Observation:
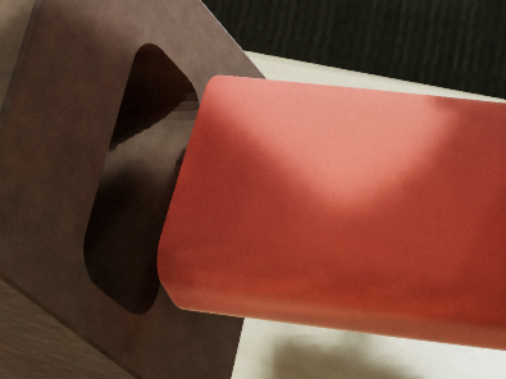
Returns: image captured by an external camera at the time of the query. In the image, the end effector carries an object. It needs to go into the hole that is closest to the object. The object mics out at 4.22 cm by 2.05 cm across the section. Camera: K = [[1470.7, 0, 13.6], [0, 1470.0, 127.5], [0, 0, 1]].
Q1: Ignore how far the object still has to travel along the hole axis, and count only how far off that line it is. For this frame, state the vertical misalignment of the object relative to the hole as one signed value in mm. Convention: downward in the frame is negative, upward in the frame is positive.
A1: -2 mm
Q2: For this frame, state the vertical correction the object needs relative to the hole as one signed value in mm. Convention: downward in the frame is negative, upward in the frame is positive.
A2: +2 mm
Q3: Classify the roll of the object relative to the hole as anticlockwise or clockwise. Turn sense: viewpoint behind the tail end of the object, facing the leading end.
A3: Clockwise
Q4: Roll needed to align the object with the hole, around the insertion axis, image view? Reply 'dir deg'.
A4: ccw 4
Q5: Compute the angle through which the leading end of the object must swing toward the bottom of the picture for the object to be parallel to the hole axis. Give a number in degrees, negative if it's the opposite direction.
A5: +6
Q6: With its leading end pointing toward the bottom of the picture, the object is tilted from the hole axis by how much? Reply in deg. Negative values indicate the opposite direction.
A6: -6
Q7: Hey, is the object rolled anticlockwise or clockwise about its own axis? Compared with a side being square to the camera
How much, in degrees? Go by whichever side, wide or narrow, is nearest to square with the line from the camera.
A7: 28 deg clockwise
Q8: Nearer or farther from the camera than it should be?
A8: farther
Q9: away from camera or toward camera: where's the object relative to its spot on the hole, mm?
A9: away from camera, 4 mm
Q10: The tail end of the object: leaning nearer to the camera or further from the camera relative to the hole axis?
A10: Further
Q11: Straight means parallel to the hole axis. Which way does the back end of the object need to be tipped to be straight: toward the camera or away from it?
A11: The back end needs to be tipped toward the camera.
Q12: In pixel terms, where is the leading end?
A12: (196, 190)
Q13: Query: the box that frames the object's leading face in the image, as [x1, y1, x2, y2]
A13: [155, 77, 233, 307]
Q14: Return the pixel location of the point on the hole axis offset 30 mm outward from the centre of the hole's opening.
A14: (296, 176)
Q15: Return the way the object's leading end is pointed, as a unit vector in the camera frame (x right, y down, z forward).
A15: [-0.89, -0.09, 0.45]
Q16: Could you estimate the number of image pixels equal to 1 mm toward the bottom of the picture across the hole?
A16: 5.5
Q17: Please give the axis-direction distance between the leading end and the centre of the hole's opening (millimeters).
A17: 8
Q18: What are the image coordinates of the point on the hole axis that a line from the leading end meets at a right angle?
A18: (183, 177)
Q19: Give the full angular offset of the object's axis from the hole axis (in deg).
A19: 12
